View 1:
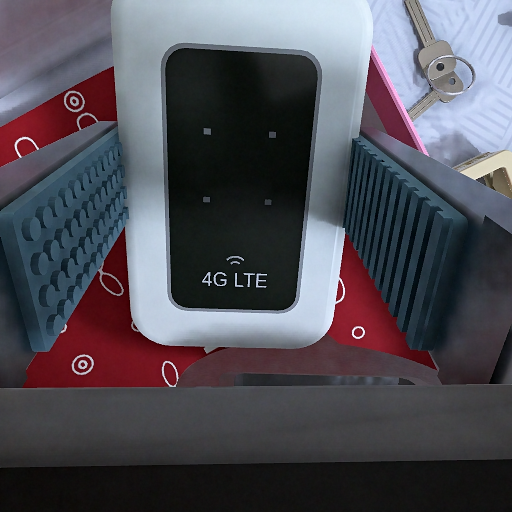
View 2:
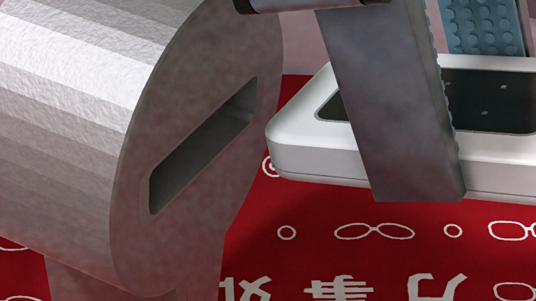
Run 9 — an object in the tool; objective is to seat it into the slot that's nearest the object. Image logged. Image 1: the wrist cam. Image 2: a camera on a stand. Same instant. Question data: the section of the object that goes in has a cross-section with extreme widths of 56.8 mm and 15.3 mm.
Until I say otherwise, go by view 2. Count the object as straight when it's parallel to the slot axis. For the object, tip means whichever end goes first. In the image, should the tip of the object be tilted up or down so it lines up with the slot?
up
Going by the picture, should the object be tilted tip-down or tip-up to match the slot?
tip-up
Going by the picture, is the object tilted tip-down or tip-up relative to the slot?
tip-down
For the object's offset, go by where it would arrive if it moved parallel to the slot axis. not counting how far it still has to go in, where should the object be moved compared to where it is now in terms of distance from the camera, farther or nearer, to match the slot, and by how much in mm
nearer, 23.9 mm
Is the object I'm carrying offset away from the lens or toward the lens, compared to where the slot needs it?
It's offset away from the lens.
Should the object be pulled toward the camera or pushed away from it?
pulled
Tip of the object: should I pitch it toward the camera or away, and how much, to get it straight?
Toward, 10°
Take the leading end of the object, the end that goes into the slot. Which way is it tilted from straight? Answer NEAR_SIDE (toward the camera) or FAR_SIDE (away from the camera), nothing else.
FAR_SIDE
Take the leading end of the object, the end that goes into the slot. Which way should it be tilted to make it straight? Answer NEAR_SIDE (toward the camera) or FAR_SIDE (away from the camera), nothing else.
NEAR_SIDE
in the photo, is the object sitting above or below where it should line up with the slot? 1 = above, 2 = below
1
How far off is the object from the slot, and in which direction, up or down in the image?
17.9 mm up
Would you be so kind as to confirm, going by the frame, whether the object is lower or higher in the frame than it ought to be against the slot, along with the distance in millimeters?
Higher, 17.9 mm
